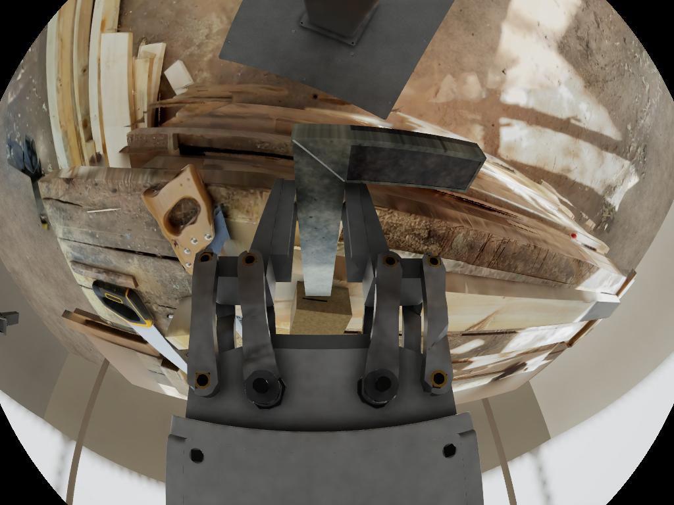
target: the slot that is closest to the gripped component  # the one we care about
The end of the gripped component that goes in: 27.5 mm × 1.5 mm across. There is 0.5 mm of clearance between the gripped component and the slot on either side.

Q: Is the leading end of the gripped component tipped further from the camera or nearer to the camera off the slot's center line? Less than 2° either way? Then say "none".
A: further

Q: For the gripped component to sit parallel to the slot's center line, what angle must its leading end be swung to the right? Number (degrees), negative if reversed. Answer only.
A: -6

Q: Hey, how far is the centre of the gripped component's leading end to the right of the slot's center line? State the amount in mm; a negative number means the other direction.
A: 1.9

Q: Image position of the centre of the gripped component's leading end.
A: (318, 295)

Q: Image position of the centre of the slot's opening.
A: (314, 299)

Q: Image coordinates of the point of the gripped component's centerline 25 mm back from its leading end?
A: (318, 286)

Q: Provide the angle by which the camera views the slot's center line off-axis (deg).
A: 42°

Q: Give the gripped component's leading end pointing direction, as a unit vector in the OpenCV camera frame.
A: [-0.07, 0.51, 0.86]

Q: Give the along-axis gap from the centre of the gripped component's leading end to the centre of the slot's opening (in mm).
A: 8.5 mm

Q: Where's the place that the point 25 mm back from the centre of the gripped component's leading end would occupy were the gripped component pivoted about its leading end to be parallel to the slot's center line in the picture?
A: (323, 279)

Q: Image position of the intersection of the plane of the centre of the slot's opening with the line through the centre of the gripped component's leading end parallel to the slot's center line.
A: (316, 300)
